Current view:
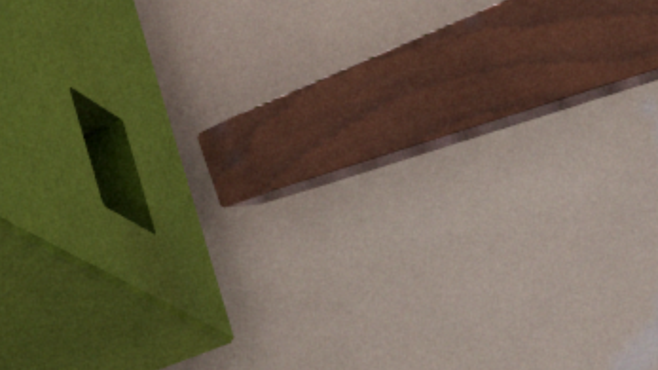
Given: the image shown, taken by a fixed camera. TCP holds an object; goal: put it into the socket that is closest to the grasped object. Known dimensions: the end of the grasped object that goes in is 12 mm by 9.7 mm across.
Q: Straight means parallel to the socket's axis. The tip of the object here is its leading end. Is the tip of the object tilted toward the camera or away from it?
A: away
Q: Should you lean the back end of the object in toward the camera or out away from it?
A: away
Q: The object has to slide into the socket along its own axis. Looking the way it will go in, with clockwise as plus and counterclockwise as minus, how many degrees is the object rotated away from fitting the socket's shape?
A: -12°
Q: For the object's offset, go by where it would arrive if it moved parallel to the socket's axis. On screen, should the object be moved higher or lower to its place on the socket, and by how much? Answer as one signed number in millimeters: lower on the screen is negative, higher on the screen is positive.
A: +4.1 mm
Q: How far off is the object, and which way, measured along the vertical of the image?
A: 4.1 mm toward the bottom
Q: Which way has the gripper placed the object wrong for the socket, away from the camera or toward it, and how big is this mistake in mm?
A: Toward the camera, 4.3 mm.
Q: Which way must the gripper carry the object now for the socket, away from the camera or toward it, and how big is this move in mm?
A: Away from the camera, 4.3 mm.
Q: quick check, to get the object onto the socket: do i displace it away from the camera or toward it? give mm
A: away from the camera, 4.3 mm
